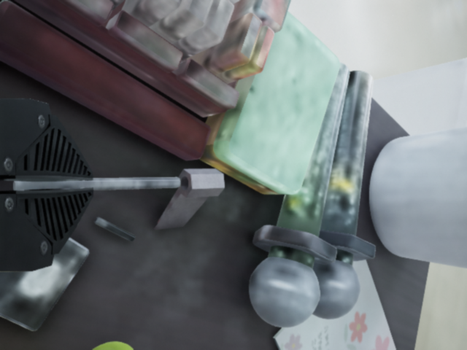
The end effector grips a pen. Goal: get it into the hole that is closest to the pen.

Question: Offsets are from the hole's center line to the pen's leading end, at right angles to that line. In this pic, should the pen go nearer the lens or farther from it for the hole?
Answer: Farther
